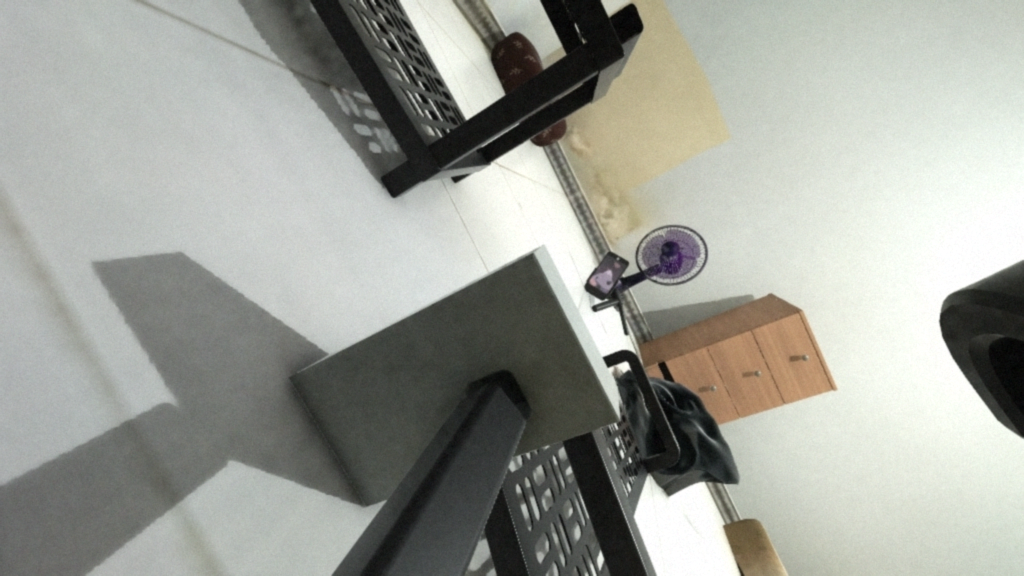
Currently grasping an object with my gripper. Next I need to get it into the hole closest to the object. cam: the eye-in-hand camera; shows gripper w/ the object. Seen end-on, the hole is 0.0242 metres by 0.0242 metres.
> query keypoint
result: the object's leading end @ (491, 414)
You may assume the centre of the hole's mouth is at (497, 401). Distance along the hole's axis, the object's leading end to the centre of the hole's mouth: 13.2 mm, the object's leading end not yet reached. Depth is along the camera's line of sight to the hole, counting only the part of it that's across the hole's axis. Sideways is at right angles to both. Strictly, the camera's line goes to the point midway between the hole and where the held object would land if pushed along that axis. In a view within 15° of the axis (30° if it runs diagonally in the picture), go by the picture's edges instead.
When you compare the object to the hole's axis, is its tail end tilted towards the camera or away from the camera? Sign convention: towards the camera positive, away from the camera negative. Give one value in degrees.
-4
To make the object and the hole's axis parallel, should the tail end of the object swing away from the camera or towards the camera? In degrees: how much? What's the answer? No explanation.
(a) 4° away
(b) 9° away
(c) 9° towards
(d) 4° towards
d
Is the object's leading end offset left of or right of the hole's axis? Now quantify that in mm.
0.1 mm right
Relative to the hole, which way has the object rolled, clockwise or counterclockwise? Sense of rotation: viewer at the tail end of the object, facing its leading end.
counterclockwise
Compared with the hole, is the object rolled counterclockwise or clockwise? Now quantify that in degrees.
11° counterclockwise
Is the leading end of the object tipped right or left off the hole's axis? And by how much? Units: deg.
1° right
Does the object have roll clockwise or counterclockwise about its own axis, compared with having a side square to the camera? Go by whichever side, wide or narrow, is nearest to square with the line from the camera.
clockwise
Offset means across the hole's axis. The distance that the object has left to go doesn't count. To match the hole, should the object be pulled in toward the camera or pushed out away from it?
Pushed out
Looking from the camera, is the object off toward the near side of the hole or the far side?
Near side
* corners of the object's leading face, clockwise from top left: (454, 404), (494, 378), (530, 423), (488, 447)
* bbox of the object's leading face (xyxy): [454, 378, 530, 447]
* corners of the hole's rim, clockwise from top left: (461, 386), (508, 366), (535, 416), (487, 433)
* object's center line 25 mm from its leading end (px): (467, 456)
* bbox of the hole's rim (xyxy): [461, 366, 535, 433]
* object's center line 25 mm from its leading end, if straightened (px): (471, 453)
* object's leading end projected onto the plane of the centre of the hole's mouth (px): (499, 397)
